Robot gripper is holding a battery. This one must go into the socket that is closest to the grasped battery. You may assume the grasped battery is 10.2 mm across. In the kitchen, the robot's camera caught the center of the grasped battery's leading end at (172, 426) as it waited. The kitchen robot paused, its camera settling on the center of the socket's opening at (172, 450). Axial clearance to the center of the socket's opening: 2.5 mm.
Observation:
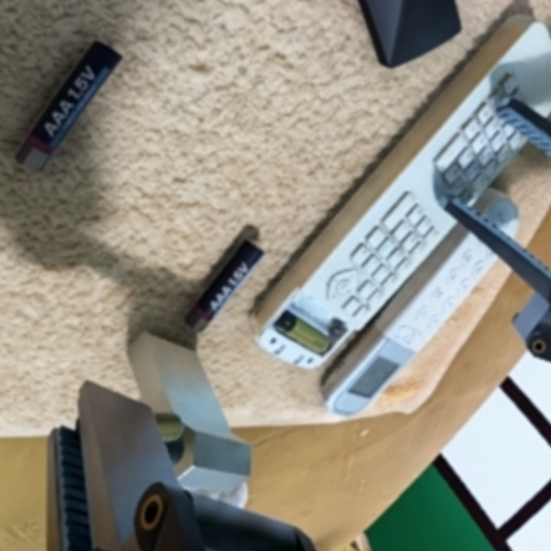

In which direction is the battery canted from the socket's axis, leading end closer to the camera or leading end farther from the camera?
Farther

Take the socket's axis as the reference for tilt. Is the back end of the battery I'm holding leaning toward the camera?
Yes.

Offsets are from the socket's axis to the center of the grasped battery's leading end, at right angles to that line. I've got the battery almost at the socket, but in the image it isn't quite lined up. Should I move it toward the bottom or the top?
bottom

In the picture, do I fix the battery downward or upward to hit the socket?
Fix it downward in the picture.

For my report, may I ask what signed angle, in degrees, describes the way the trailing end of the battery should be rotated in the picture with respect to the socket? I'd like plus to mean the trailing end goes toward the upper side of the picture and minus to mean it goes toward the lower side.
+10°

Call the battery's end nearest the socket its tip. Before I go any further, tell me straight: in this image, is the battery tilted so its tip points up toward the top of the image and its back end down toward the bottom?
Yes
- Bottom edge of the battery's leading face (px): (170, 440)
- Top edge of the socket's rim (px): (176, 434)
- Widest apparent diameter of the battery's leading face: 28 px
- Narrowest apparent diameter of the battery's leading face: 22 px
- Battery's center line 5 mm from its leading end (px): (163, 426)
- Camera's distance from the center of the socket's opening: 18.9 cm
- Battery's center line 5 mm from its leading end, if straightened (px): (162, 423)
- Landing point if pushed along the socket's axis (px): (177, 427)
